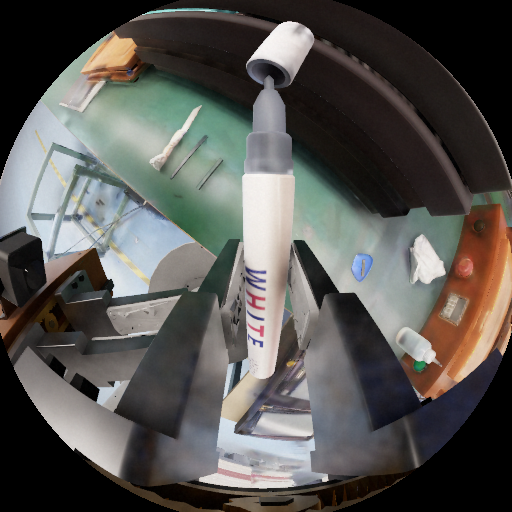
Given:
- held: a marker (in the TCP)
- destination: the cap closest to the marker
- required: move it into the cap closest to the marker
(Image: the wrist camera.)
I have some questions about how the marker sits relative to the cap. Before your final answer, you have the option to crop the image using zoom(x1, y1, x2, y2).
zoom(200, 40, 310, 150)
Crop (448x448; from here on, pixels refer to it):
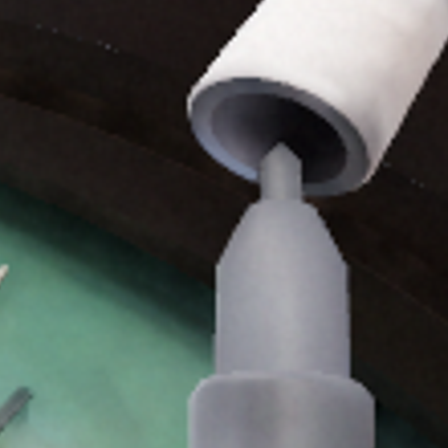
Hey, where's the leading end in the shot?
(281,145)
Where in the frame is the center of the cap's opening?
(277,140)
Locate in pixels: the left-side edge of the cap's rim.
(211,111)
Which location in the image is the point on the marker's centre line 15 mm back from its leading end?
(282,307)
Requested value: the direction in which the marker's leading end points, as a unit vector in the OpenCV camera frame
[0.00, -0.89, -0.45]
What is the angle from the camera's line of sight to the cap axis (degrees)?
51
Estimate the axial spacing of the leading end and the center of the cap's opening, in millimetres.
0.3
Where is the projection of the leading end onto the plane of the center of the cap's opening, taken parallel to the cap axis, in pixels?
(282,143)
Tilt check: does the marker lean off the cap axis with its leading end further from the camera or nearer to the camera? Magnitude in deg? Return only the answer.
6° nearer
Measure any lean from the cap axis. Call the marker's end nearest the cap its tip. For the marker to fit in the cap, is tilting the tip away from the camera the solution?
Yes
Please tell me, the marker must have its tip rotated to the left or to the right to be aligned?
To the right.
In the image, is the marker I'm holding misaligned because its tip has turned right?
No
